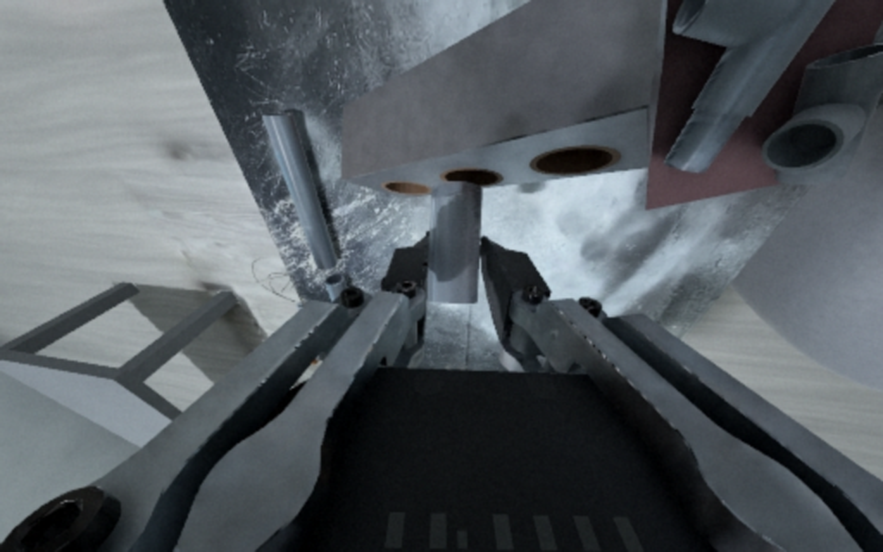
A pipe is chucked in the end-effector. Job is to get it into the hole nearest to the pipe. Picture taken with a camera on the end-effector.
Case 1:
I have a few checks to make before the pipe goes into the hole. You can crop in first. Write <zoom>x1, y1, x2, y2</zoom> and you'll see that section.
<zoom>340, 120, 580, 360</zoom>
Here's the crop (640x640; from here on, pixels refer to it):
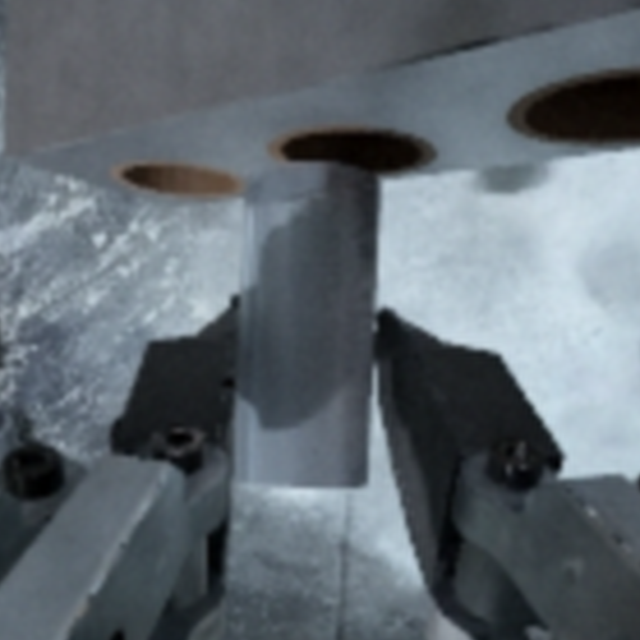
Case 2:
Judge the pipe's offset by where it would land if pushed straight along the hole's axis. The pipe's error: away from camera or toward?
Toward the camera.
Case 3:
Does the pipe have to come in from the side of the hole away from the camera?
No
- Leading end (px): (312, 186)
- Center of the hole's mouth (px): (351, 154)
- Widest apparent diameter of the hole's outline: 143 px
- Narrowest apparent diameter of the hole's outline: 43 px
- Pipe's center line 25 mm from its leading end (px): (306, 324)
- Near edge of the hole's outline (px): (354, 130)
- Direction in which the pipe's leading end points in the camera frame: [0.04, -1.00, 0.00]
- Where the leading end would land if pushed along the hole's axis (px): (316, 136)
